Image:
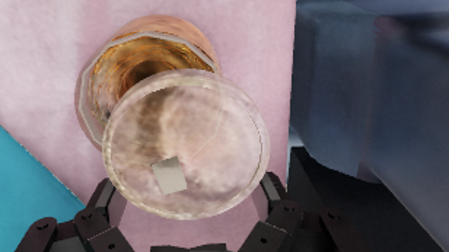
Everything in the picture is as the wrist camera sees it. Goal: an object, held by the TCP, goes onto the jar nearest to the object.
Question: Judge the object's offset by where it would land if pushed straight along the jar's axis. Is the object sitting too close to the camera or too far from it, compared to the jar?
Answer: Too far
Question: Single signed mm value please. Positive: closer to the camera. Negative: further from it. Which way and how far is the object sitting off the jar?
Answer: -19.2
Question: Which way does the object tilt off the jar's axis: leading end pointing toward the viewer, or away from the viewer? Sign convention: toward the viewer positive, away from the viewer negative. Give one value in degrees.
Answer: +0.6
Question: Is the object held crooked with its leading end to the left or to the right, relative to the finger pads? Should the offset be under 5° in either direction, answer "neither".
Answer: neither
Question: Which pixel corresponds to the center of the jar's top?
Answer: (151, 105)
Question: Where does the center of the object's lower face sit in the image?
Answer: (185, 142)
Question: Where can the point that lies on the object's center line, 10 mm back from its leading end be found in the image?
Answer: (186, 153)
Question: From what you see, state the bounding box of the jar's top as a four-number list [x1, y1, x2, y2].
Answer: [79, 34, 224, 166]
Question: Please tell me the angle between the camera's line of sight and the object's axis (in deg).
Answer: 34.2
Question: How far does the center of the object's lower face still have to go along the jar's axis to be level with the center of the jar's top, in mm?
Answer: 3.3 mm
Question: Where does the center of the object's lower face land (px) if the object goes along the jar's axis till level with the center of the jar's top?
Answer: (185, 139)
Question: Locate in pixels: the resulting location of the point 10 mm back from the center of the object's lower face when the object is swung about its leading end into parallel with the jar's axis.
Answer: (185, 153)
